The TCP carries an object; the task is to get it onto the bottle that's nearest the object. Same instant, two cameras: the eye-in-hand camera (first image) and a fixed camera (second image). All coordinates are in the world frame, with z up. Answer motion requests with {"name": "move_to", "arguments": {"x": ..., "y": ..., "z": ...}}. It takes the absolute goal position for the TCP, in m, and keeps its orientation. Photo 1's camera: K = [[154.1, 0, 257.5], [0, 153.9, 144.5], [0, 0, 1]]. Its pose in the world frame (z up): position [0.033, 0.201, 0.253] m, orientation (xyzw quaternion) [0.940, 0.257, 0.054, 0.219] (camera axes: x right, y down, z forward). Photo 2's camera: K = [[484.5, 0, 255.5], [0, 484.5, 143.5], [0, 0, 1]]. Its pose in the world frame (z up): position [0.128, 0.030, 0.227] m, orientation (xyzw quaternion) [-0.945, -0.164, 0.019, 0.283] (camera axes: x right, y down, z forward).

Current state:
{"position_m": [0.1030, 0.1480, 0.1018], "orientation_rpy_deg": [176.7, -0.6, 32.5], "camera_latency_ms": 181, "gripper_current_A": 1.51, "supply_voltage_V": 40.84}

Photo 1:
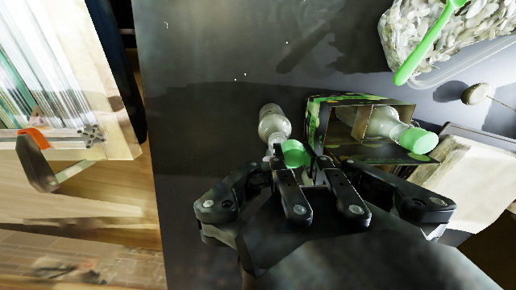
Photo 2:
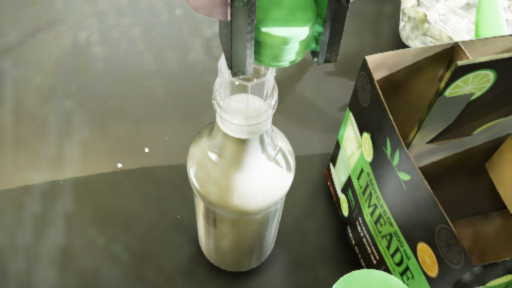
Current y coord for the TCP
0.1480 m
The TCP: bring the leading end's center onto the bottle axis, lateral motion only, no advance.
{"name": "move_to", "arguments": {"x": 0.0968, "y": 0.1379, "z": 0.1018}}
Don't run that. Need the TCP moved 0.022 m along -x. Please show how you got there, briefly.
Now at [0.1030, 0.1480, 0.1018]
Move by [-0.0220, 0.0000, 0.0000]
x: 0.1030 - 0.0220 = 0.0810
y: 0.1480 + 0.0000 = 0.1480
z: 0.1018 + 0.0000 = 0.1018
Final answer: {"name": "move_to", "arguments": {"x": 0.0810, "y": 0.1480, "z": 0.1018}}
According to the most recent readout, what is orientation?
[176.7, -0.6, 32.5]
